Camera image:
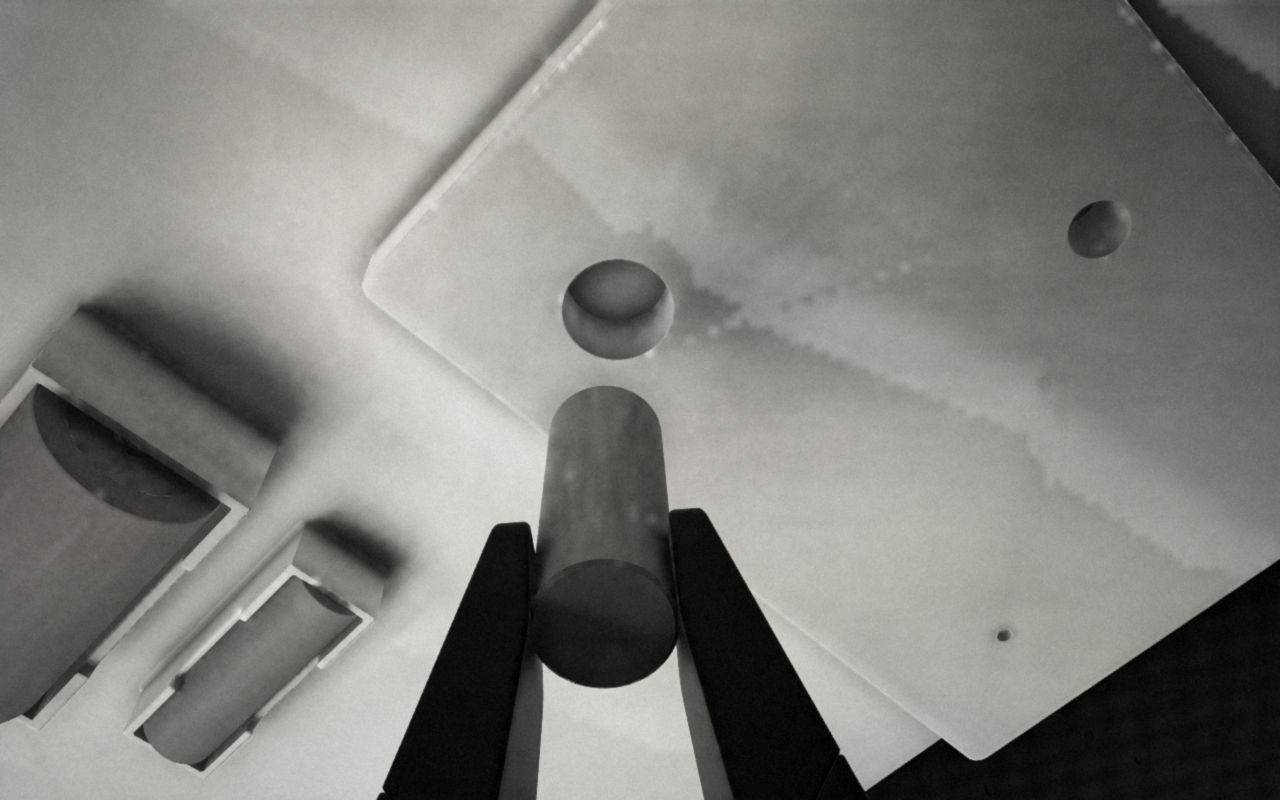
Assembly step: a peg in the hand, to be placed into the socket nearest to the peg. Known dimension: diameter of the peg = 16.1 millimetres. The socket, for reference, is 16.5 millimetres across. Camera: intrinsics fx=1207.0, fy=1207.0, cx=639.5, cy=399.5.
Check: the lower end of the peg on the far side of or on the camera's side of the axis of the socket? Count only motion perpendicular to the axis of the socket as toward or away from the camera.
Far side
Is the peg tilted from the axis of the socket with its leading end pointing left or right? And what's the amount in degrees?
0.3° right
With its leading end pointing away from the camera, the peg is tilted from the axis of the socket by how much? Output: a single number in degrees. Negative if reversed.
7.6
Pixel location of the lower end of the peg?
[605, 436]
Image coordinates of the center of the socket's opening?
[617, 311]
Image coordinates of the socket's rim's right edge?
[673, 309]
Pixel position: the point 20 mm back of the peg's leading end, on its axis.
[604, 500]
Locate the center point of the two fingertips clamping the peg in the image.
[587, 539]
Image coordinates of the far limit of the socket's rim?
[618, 360]
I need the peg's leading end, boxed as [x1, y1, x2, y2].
[549, 384, 661, 486]
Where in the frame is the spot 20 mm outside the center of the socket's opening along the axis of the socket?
[619, 374]
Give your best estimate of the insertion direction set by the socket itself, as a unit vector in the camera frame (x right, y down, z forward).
[-0.03, -0.50, 0.87]
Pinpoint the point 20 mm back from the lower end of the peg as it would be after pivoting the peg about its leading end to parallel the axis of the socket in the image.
[606, 518]
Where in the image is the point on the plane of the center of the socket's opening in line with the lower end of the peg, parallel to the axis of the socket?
[604, 372]
